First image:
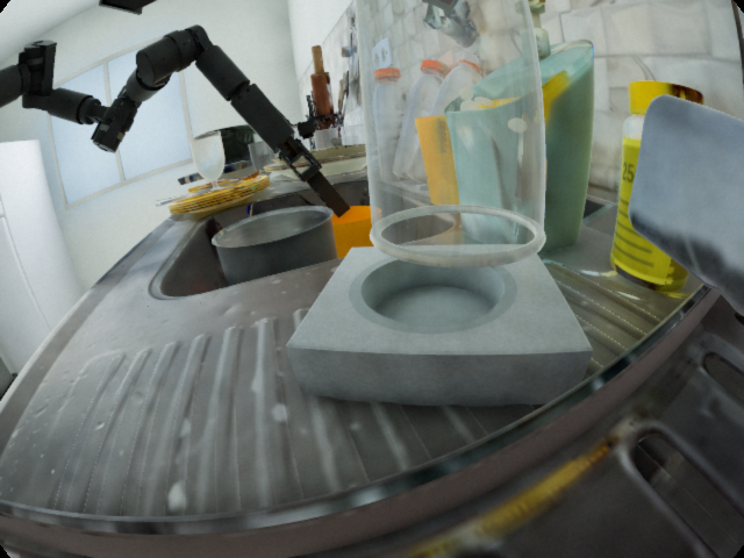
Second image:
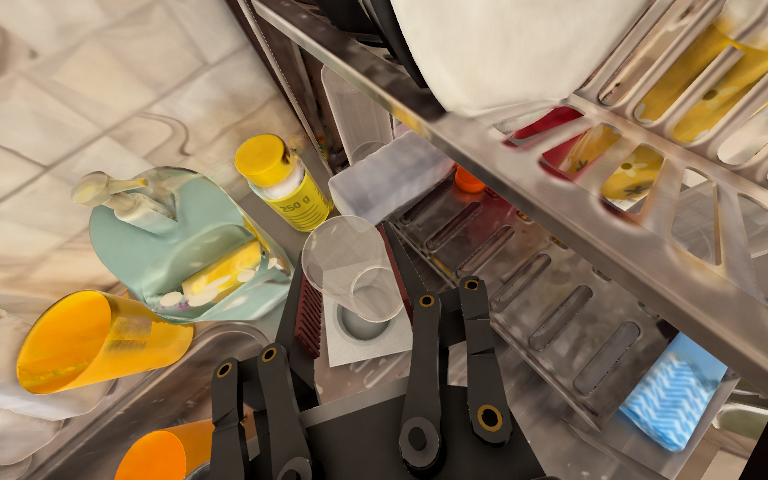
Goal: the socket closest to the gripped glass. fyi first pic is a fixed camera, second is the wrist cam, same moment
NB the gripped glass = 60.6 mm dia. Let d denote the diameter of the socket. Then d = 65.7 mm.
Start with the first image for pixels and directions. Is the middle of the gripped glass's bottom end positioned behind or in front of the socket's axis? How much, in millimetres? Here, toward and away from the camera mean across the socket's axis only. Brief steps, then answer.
The first image: leading end at (457, 233), socket at (432, 282)
The second image: leading end at (377, 292), socket at (364, 310)
Let g be the gap along the axis, d the offset away from the first image's camera, and s the offset to the right in the first image
s ≈ 10.3 mm
In the first image it looks 16.5 mm out along the axis: 0.88 g + 0.47 d - 0.02 s = 16.5
In the second image it looks -22.7 mm across the axis (down is positive): 0.63 d - 0.77 s = -22.7
Solving: g = 31.5 mm, d = -23.4 mm
Answer: in front, 23.4 mm
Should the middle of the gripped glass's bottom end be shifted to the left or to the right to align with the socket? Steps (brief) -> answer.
Leading end at (457, 233), socket at (432, 282)
Gap along the axis ≈ 31.3 mm
Pushed straight in, it lands at (457, 310)
Its miss has a component of 24.3 px to the right
Scale that way ≈ 2.35 px/mm
Offset = 24.3 / 2.35 = 10.3 mm
Answer: left
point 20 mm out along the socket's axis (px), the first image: (431, 241)
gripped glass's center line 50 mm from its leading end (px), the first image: (451, 85)
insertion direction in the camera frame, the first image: [0.11, 0.89, 0.45]
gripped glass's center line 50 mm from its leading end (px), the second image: (368, 281)
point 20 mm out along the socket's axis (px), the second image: (360, 308)
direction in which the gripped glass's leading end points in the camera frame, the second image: [0.14, 0.38, 0.91]
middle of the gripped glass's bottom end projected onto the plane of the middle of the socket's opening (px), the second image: (381, 297)
